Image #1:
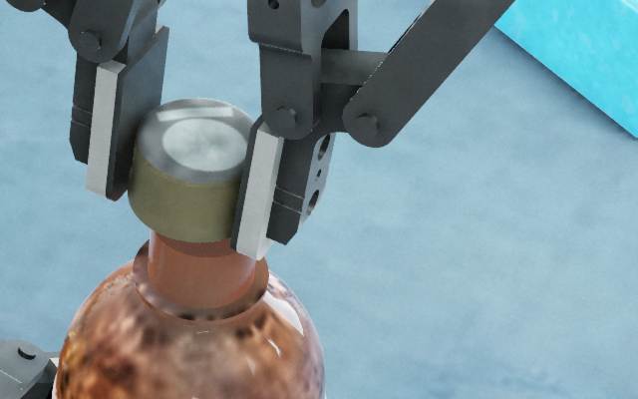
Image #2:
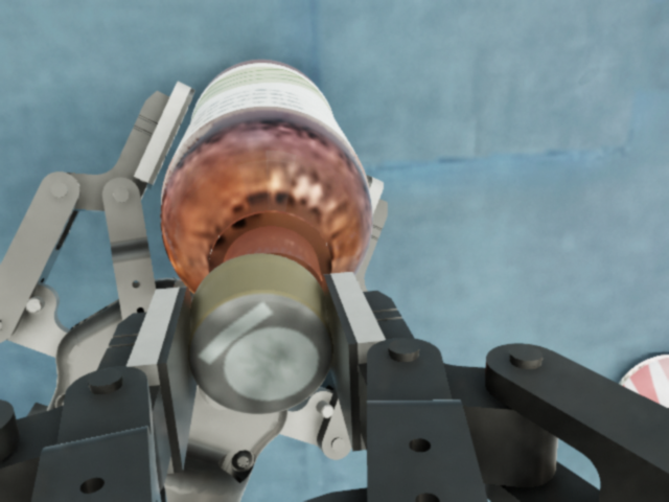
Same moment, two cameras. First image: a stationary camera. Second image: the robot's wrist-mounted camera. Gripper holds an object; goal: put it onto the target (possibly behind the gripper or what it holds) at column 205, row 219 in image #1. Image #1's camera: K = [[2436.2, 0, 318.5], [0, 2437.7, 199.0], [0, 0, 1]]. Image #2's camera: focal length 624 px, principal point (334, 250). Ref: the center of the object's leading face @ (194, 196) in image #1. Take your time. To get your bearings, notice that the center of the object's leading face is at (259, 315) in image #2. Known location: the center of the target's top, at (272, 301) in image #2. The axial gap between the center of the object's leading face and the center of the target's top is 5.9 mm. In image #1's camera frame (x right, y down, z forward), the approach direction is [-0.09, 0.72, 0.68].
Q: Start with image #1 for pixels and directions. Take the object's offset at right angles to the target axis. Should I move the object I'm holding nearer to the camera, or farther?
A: I should move it nearer.
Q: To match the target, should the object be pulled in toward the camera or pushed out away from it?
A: Pulled in
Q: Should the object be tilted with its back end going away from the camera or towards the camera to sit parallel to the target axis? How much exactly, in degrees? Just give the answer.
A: 0 degrees
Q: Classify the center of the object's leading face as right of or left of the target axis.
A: left
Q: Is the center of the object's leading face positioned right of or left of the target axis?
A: left
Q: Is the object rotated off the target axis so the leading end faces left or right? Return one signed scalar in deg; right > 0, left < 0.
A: -1
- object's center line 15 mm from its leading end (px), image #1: (199, 147)
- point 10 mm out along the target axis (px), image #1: (207, 187)
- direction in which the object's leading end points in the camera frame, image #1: [-0.11, 0.73, 0.68]
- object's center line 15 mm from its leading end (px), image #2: (261, 350)
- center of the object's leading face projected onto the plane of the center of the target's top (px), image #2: (259, 302)
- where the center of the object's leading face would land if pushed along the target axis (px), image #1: (193, 214)
